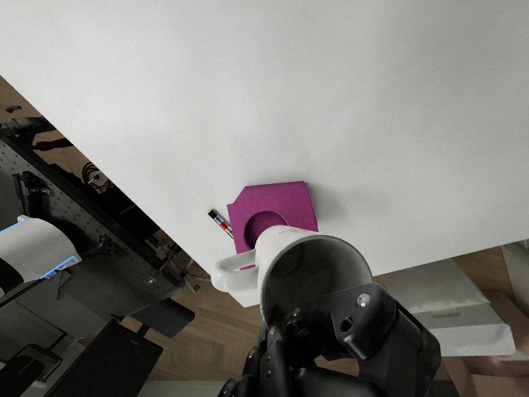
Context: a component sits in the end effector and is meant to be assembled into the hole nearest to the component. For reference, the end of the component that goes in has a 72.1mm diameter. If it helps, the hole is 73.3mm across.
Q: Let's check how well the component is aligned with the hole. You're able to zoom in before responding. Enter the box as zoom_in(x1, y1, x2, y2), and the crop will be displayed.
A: zoom_in(230, 160, 370, 300)
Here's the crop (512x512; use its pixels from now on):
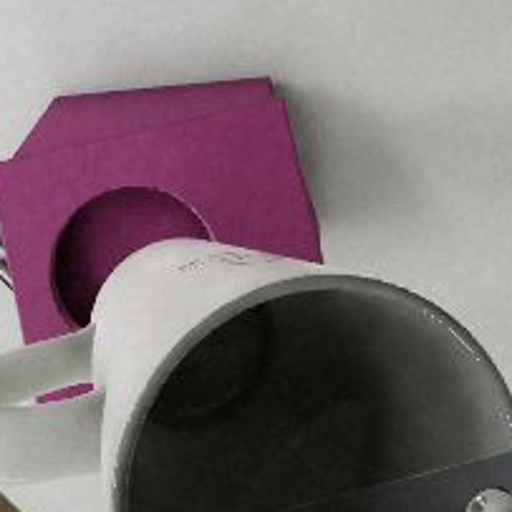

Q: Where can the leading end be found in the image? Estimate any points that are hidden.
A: (182,331)

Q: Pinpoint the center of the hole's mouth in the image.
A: (135,271)

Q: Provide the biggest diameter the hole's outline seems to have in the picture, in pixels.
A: 175 px

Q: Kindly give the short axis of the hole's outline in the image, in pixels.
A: 171 px

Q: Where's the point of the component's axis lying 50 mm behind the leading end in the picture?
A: (219,371)

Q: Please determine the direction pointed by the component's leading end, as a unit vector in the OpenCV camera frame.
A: [-0.14, 0.03, 0.99]

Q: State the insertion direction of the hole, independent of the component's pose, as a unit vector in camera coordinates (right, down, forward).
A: [0.02, 0.08, 1.00]

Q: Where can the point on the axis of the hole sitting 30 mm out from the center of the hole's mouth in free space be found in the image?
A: (134,279)

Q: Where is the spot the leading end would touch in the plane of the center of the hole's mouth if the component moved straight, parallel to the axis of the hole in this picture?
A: (177,316)

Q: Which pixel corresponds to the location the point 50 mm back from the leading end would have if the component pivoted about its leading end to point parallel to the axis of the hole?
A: (192,363)

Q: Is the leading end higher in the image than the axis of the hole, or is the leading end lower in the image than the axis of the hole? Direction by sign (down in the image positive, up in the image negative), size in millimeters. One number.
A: 19

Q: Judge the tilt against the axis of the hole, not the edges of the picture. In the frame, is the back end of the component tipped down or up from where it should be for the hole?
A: down

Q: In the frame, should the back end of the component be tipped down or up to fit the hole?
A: up

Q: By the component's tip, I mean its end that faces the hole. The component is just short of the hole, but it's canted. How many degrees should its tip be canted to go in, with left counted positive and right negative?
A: -9.2°

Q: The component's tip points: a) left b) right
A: a
